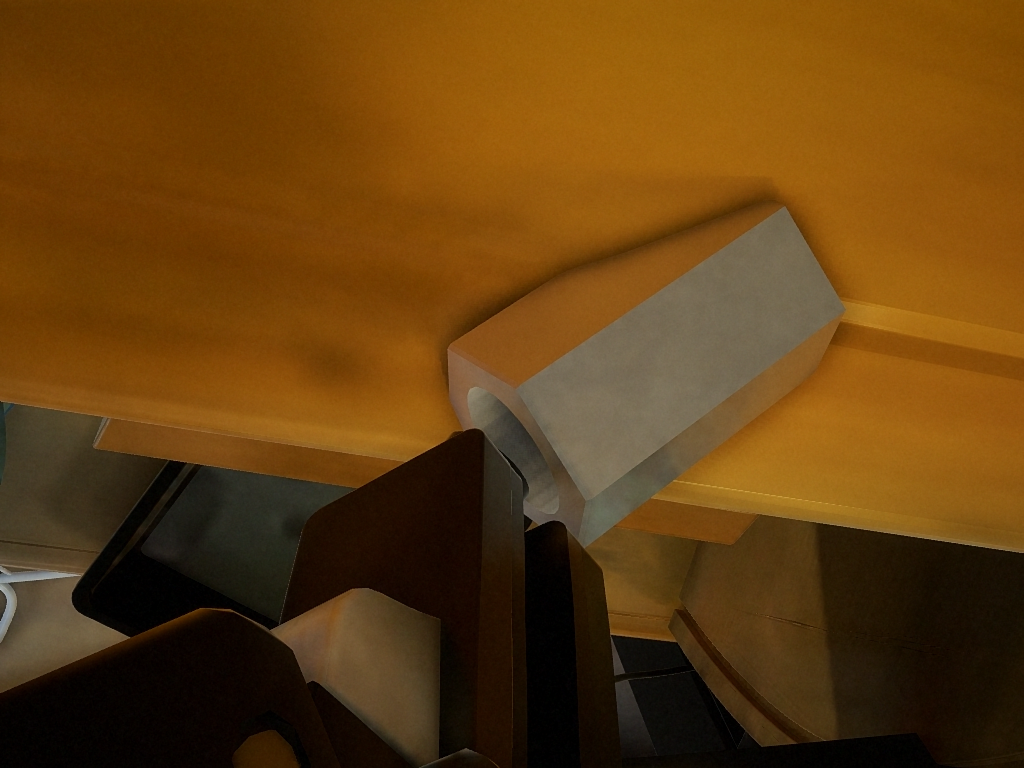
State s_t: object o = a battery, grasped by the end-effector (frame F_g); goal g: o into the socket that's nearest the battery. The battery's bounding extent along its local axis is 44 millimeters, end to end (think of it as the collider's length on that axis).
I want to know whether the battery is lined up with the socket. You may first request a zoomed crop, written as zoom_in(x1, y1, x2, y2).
zoom_in(370, 300, 630, 560)
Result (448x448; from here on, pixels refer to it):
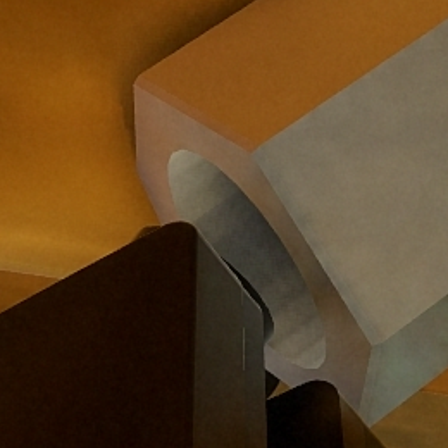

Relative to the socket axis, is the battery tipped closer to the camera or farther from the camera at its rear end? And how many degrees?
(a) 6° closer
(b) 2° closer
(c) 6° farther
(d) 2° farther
a

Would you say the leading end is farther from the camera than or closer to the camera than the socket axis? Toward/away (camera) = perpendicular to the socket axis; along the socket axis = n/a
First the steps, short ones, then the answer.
Leading end at [207, 281], socket at [244, 260]
Gap along the axis ≈ 3.8 mm
Pushed straight in, it lands at [255, 247]
Its miss has a component of 16.3 px closer to the camera
Scale that way ≈ 5.04 px/mm
Offset = 16.3 / 5.04 = 3.2 mm
=> closer
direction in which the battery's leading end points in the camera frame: [0.55, -0.71, 0.44]
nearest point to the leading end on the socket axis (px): [197, 293]
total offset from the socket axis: 3.2 mm
